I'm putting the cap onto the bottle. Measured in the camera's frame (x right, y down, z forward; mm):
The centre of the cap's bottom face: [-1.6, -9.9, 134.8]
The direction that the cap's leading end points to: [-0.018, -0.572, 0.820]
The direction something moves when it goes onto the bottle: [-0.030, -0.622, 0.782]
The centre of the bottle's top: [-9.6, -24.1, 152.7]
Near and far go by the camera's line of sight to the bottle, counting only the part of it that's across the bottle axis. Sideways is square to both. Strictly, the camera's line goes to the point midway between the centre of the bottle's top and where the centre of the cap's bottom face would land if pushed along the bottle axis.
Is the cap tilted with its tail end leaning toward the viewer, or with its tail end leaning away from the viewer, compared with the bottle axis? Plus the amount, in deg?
toward, 3.5°

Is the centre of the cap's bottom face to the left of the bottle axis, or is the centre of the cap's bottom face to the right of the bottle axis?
right

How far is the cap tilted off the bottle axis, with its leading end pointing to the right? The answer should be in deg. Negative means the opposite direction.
0.8
